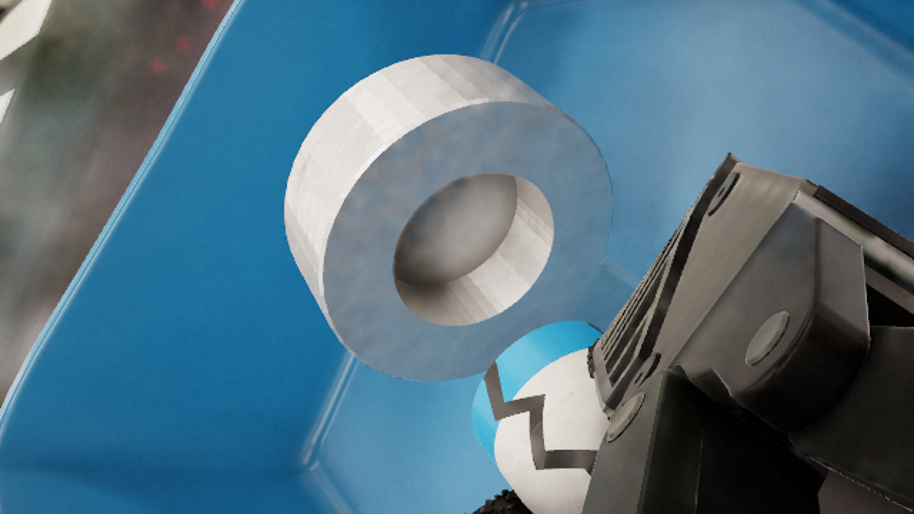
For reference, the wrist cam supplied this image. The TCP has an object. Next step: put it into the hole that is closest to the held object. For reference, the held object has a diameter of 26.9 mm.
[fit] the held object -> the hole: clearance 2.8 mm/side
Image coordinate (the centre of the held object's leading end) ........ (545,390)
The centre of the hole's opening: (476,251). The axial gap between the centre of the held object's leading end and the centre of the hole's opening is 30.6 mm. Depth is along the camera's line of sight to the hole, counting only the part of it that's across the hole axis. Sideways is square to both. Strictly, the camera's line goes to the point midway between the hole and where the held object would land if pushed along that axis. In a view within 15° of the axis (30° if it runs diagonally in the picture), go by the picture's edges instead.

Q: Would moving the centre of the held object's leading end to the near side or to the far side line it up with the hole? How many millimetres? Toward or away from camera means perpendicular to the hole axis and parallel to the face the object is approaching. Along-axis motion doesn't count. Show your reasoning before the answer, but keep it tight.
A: Leading end at (545,390), hole at (476,251)
Gap along the axis ≈ 30.6 mm
Pushed straight in, it lands at (467,293)
Its miss has a component of 26.3 px to the far side
Scale that way ≈ 4.08 px/mm
Offset = 26.3 / 4.08 = 6.4 mm
So: 6.4 mm to the near side
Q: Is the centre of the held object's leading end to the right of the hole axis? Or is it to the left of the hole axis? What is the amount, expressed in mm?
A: 6.1 mm left
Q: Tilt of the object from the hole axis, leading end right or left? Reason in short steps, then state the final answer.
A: Leading end at (545,390)
10 mm back along its center line: (578,428)
If it were straight, that would be at (576,429)
The difference has a component of 2.4 px right
At about 6.5 px/mm, that's 2.4 / 6.5 = 0.4 mm
Its back end leans asin(0.4 / 10) = 2° that way, so its leading end points left
So: left
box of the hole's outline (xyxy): [393, 171, 553, 325]
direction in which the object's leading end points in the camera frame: [-0.43, -0.47, 0.77]
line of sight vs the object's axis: 50 degrees
